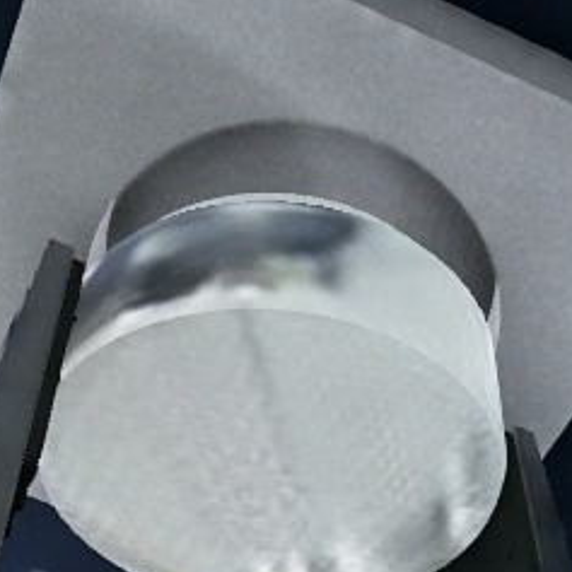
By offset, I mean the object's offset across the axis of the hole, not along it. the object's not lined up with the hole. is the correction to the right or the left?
to the right
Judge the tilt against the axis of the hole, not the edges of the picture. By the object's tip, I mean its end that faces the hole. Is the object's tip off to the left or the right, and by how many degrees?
The left, 6°
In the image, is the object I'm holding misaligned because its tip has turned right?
No
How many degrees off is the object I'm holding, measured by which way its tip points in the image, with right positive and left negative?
-6°
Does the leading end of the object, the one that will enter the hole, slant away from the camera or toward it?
toward
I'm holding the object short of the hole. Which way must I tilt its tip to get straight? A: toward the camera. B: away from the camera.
B
